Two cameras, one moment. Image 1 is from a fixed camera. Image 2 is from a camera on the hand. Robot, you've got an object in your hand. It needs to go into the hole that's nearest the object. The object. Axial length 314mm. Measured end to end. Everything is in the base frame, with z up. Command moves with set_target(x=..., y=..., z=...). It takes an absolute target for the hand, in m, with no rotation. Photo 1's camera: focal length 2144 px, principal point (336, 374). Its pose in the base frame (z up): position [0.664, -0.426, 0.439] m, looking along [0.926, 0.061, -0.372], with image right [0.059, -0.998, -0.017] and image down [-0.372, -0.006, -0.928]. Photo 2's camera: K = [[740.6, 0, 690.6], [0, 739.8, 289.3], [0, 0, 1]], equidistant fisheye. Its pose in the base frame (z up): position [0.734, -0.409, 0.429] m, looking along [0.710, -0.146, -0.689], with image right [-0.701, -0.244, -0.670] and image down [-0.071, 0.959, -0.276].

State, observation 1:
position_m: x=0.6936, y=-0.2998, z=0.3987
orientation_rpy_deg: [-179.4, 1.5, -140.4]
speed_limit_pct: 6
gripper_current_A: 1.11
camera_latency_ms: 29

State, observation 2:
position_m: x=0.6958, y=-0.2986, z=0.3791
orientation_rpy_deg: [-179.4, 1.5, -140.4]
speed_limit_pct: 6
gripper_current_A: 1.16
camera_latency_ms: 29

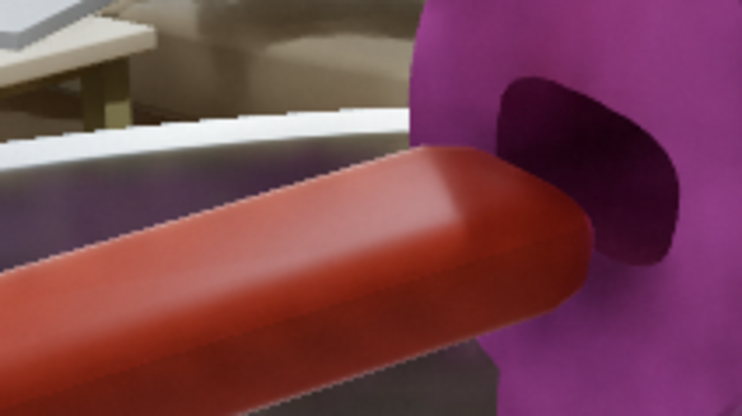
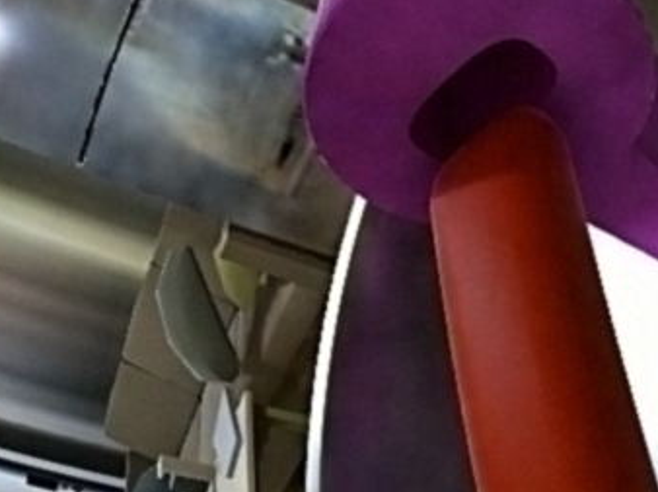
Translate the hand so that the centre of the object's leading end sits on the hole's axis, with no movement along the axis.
set_target(x=0.6934, y=-0.3007, z=0.3825)
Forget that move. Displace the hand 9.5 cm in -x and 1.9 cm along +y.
set_target(x=0.6008, y=-0.2796, z=0.3791)
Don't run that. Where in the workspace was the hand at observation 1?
x=0.6936, y=-0.2998, z=0.3987
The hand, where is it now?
x=0.6958, y=-0.2986, z=0.3791
